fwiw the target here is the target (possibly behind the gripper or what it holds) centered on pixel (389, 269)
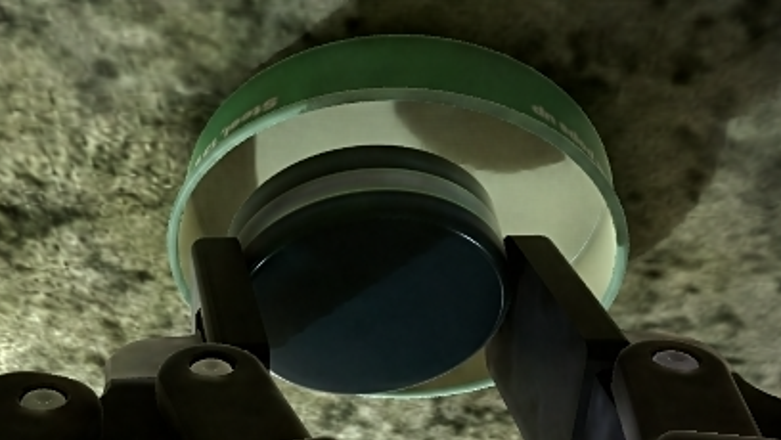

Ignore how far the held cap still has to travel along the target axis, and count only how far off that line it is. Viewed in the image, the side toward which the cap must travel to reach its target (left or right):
Right
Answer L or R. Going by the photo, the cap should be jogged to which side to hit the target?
R
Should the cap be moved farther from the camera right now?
Yes
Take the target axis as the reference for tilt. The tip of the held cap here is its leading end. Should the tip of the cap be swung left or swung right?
It should be swung right.
